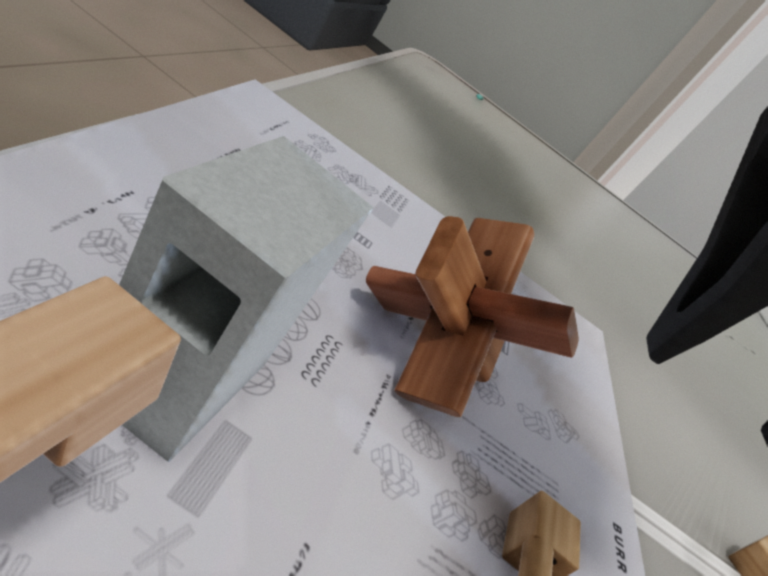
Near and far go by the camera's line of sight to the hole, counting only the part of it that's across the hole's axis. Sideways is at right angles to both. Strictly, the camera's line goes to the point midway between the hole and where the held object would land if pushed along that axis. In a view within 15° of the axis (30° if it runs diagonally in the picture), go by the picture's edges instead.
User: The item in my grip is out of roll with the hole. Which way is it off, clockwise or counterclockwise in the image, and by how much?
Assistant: Counterclockwise, by 4.2°.

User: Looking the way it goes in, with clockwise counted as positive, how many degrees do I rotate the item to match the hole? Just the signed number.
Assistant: +4.2

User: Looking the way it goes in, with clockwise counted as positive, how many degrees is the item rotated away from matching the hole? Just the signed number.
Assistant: -4.2

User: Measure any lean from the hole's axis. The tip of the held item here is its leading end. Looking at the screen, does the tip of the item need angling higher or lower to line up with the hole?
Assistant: Higher

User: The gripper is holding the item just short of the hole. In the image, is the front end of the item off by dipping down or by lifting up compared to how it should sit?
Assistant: down

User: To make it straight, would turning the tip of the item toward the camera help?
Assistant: No

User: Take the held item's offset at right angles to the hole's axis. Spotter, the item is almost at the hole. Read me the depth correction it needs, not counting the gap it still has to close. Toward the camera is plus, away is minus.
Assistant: -5.2 mm

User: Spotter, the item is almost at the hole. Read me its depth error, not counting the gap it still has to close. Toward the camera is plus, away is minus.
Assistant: +5.2 mm
